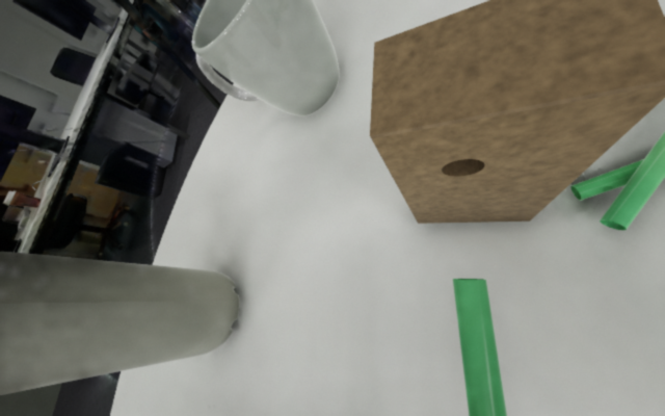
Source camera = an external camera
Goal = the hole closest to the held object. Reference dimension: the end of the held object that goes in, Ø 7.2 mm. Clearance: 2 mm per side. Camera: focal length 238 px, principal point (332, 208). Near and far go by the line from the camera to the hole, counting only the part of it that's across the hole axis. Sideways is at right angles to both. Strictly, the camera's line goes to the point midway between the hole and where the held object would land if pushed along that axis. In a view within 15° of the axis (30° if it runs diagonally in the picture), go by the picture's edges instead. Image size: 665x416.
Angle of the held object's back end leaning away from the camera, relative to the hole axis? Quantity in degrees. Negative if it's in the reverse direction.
4

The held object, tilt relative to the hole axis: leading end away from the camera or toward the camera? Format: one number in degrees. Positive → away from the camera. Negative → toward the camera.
-4

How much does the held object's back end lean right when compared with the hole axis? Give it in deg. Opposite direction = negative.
3

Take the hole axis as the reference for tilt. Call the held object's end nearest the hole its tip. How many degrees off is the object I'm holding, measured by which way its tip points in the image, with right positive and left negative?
-3°

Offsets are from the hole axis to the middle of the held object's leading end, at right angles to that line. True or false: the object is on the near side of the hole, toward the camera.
True

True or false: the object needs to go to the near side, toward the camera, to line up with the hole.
False

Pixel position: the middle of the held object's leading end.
(468, 279)

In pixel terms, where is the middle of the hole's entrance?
(462, 168)

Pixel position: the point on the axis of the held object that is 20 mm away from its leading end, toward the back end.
(481, 372)

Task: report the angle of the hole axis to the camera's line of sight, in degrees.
65 degrees

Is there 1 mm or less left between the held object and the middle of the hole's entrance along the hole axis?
No

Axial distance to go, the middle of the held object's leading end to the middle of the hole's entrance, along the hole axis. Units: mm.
32.0 mm

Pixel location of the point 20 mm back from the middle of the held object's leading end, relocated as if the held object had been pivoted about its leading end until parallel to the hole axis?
(475, 373)

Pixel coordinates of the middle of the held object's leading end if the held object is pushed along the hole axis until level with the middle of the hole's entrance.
(460, 161)

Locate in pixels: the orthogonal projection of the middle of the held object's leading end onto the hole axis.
(470, 279)

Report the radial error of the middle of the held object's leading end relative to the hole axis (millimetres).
4.9 mm
